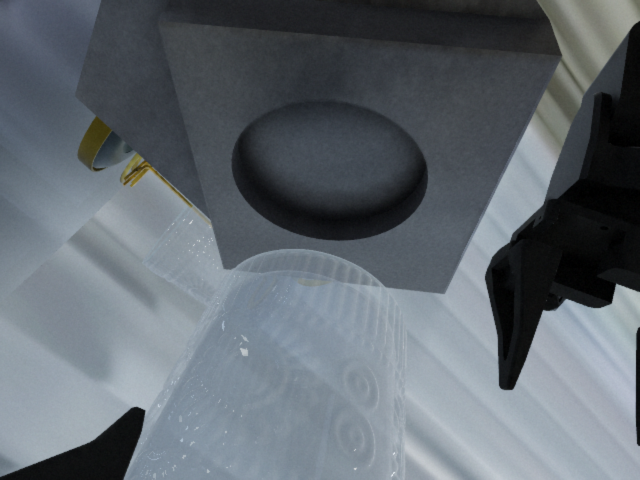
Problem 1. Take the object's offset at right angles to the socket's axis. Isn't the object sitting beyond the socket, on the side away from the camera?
Yes
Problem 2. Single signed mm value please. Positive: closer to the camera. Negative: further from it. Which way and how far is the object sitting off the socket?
-31.4
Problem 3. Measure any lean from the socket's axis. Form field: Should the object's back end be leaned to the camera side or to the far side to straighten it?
The back end should be leaned 12° to the far side.
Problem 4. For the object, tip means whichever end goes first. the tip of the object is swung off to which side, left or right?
right
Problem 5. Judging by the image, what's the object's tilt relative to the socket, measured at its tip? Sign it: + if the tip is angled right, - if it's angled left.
6°
